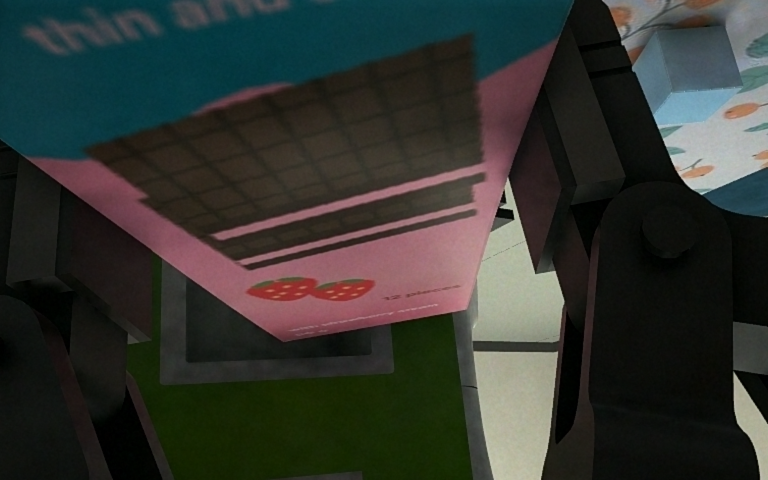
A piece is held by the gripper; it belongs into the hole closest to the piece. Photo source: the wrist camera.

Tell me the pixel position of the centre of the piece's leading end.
[363, 248]
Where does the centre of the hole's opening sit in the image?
[280, 280]
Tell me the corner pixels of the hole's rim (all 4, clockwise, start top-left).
[185, 204], [360, 210], [373, 355], [185, 362]
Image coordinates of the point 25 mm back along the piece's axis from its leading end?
[355, 221]
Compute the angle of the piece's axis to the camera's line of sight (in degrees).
16
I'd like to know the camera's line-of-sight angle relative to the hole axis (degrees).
19
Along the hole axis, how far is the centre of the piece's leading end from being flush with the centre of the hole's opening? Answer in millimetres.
16 mm
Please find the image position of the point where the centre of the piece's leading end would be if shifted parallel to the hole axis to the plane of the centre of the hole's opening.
[348, 265]
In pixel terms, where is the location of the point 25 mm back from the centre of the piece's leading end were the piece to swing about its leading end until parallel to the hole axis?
[392, 215]
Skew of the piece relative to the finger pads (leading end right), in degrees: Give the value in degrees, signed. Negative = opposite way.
0
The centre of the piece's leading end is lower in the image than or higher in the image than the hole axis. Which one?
Higher
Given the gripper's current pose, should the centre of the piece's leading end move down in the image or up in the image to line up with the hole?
Down
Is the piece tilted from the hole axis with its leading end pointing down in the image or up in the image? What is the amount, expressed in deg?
5° up
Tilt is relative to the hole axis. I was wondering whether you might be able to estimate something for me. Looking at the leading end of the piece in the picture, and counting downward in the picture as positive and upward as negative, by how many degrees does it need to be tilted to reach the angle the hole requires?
+5°
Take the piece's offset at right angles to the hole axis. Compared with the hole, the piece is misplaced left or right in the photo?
Right
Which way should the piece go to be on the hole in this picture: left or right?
left
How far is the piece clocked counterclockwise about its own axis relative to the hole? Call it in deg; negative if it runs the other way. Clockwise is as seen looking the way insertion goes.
4
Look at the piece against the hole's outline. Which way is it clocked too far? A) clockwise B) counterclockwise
B
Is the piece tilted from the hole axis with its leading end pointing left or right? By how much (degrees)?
21° right
